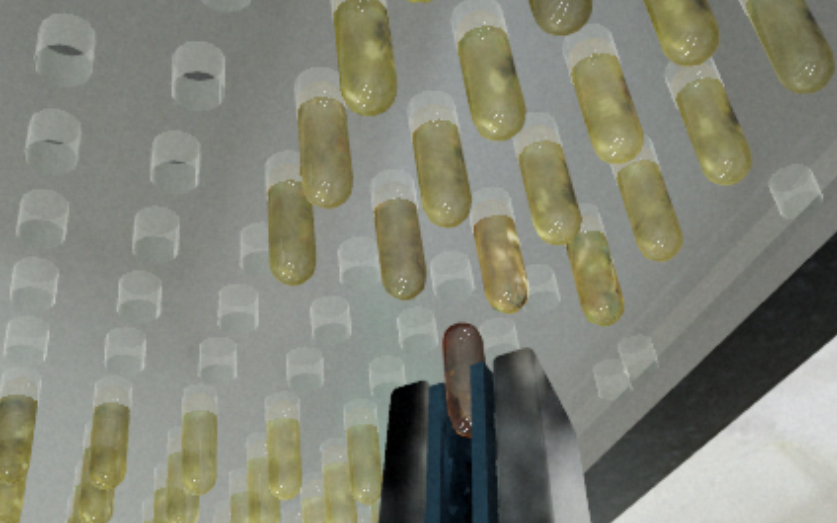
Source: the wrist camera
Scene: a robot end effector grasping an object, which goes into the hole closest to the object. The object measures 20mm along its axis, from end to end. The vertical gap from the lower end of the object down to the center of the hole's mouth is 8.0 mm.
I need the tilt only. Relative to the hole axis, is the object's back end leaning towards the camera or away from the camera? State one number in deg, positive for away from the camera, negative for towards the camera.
-8
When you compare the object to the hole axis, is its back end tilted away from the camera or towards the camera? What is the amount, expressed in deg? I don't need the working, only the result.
Towards, 8°
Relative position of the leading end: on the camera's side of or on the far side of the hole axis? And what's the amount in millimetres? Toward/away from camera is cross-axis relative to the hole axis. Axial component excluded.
Camera's side, 1.5 mm
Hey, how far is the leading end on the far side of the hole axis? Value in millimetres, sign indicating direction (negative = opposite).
-1.5
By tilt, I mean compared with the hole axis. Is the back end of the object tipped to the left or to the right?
left
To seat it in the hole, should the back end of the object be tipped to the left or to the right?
right
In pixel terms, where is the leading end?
(460, 327)
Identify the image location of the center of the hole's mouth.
(454, 290)
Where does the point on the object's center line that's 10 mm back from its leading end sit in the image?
(466, 378)
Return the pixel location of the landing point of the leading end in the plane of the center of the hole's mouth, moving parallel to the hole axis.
(453, 284)
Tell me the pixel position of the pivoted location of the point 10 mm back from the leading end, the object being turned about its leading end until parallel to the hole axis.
(470, 384)
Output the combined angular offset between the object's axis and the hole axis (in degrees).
9°
